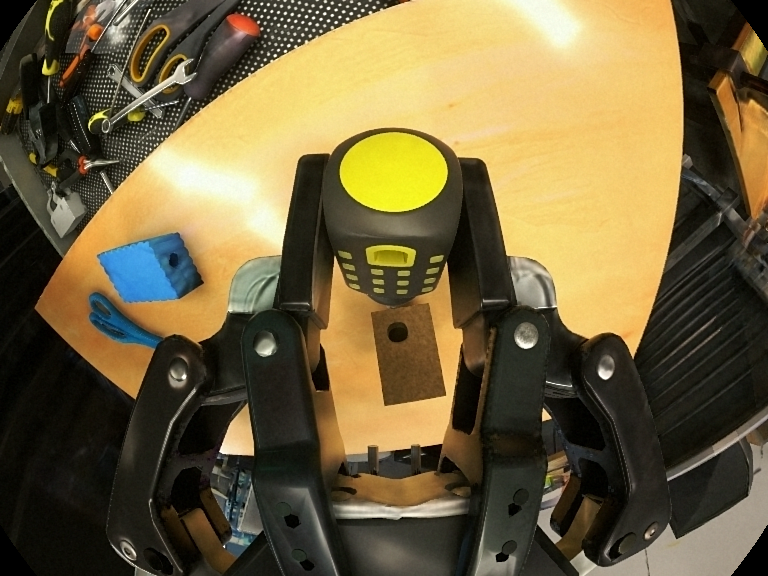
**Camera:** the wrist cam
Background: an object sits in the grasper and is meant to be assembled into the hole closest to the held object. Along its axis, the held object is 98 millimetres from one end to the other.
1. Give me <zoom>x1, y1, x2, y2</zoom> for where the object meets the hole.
<zoom>350, 260, 450, 360</zoom>
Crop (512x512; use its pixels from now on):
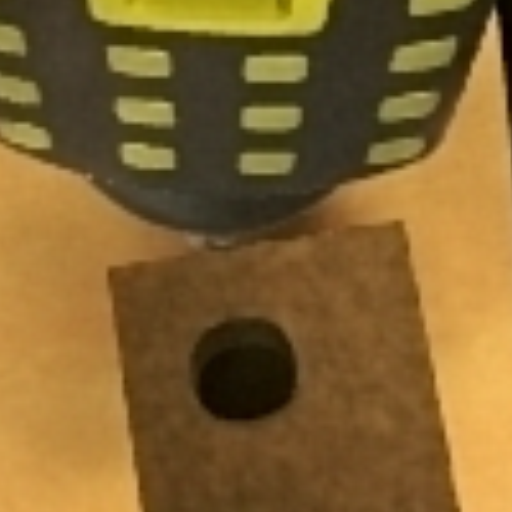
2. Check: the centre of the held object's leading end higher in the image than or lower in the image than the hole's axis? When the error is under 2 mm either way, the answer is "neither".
higher
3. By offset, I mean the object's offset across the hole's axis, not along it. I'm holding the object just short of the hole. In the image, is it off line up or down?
up
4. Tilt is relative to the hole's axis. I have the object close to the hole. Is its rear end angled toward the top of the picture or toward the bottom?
Bottom
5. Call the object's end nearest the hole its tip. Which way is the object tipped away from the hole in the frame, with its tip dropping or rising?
rising
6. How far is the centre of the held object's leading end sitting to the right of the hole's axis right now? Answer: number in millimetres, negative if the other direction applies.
-2.2
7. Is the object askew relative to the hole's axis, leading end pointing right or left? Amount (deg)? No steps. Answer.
left, 3.5 degrees
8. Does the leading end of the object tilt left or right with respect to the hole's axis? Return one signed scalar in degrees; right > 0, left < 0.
-3.5
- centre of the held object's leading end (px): [210, 236]
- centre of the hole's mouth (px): [244, 369]
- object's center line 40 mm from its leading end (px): [216, 76]
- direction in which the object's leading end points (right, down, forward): [0.01, 0.33, 0.94]
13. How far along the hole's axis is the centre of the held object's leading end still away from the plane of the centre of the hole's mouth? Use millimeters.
Unclear when looking along the axis: roughly 19 to 38 mm. A side view would help.
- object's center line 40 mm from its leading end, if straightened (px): [181, 61]
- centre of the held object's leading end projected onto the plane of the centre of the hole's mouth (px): [223, 310]
